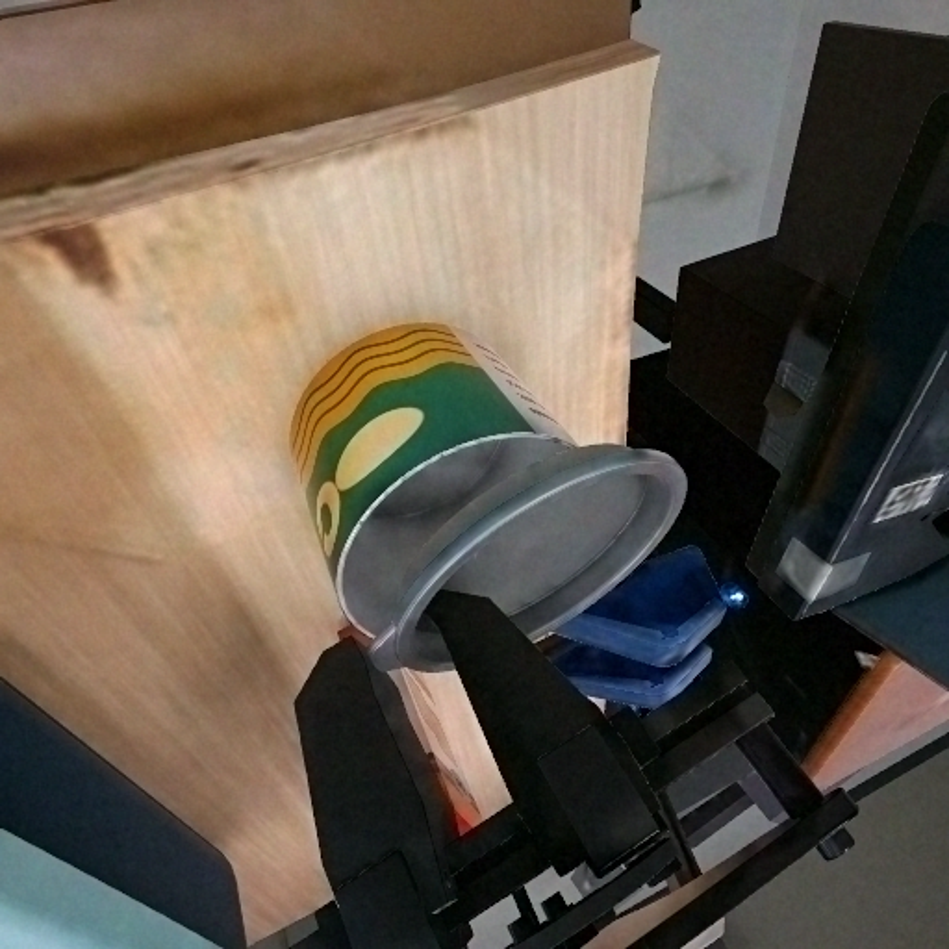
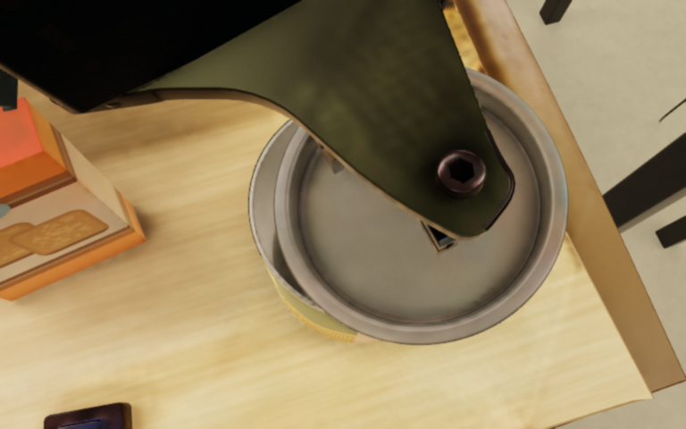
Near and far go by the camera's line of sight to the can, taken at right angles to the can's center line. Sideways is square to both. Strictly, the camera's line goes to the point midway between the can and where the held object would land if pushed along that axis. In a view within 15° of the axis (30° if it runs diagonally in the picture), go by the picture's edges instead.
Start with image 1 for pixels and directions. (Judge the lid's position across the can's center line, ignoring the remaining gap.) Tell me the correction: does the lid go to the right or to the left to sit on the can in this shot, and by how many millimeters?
To the left, 9.5 millimeters

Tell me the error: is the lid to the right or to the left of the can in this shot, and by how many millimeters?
To the right, 9.5 millimeters

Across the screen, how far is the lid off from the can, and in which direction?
9.5 mm to the right

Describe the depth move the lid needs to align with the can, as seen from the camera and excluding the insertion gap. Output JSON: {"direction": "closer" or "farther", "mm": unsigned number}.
{"direction": "farther", "mm": 5.9}

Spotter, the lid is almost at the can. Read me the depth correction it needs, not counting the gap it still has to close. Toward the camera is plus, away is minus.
-5.9 mm

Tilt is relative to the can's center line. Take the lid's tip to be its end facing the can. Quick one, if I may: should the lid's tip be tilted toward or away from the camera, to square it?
Away

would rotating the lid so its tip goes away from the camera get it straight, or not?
yes
